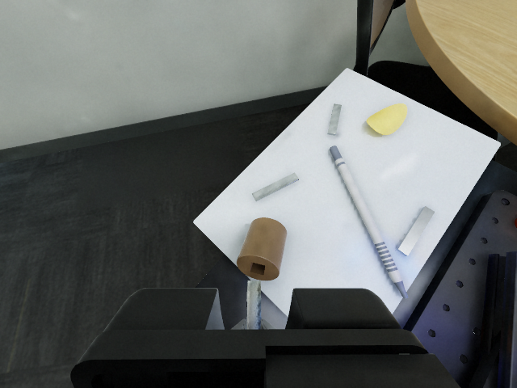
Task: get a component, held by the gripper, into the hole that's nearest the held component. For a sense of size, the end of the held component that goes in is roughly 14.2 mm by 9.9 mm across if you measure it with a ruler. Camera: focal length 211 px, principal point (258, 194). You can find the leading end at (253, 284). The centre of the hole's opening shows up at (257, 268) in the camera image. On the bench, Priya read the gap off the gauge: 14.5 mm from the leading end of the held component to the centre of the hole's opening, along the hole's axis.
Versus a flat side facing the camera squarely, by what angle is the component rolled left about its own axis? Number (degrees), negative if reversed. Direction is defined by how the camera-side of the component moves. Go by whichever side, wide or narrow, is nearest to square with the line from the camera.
-2

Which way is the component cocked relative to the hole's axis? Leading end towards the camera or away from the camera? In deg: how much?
Towards, 2°
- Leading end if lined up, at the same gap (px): (252, 285)
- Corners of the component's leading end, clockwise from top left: (247, 280), (260, 280), (259, 287), (247, 287)
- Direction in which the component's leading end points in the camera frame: [-0.01, -0.70, 0.71]
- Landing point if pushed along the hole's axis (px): (258, 267)
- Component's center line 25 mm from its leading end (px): (253, 320)

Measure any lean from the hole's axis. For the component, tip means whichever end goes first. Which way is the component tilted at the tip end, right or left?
Left

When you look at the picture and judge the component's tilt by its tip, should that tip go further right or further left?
The tip should go further right.
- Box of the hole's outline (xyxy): [250, 261, 265, 275]
